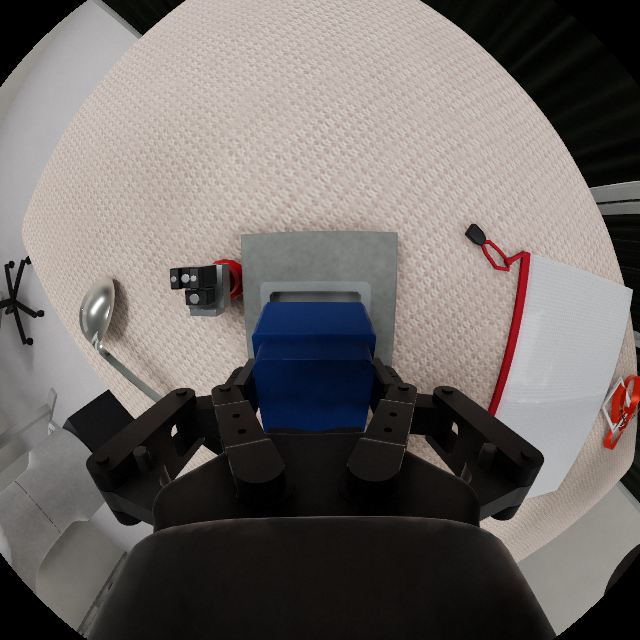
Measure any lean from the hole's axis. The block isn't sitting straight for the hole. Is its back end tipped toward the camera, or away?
Away

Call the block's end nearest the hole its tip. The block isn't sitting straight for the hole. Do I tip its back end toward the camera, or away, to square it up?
Toward

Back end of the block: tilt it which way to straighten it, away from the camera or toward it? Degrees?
Toward the camera, 11.8°

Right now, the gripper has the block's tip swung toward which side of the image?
Left

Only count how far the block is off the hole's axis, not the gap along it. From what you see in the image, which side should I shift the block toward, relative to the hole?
The left

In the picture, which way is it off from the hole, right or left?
right
